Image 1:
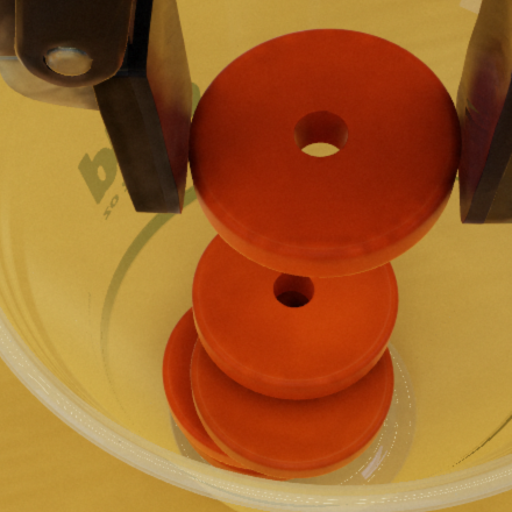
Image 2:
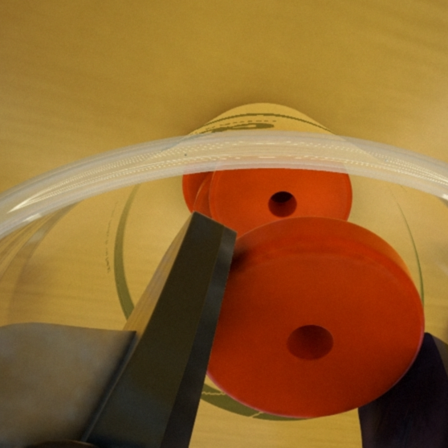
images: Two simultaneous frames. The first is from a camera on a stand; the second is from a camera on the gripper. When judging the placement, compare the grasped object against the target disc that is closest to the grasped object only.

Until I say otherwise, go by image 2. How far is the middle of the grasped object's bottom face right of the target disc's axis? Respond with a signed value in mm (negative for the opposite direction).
+2.5

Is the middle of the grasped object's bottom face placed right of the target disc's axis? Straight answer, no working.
Yes
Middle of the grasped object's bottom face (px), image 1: (319, 164)
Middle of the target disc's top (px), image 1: (293, 288)
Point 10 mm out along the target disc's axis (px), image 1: (296, 265)
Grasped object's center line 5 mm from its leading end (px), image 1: (320, 148)
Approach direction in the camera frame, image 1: [0.16, 0.45, 0.88]
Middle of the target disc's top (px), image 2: (282, 204)
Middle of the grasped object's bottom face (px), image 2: (308, 306)
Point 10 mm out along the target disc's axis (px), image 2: (284, 222)
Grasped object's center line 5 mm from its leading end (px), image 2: (309, 325)
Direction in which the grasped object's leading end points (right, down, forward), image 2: [-0.06, -0.47, 0.88]
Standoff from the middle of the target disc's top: 42.0 mm
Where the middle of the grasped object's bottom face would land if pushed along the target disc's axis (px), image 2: (292, 204)
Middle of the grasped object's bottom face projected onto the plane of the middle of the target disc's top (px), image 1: (305, 282)
